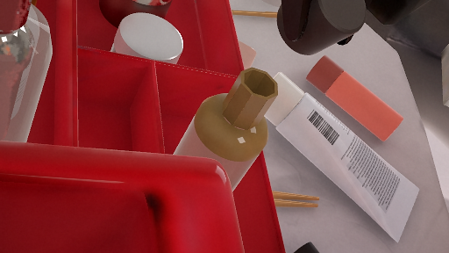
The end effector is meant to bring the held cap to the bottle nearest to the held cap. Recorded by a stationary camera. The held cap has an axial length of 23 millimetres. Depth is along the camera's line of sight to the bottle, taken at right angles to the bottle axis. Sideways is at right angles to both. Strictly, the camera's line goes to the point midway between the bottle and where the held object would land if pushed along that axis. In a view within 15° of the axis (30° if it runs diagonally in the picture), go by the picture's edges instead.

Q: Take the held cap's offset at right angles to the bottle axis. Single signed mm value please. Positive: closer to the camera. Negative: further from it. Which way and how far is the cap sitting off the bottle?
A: 6.8
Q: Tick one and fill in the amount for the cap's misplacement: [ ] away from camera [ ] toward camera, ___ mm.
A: Toward camera, 6.8 mm
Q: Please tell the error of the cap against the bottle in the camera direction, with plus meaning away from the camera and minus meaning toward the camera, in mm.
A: -6.8 mm
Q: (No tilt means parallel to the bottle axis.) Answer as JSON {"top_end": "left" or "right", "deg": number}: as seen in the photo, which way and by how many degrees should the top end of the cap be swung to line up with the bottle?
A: {"top_end": "left", "deg": 19}
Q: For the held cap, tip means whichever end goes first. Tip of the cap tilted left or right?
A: Left
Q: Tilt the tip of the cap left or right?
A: Right
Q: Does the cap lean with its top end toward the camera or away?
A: toward
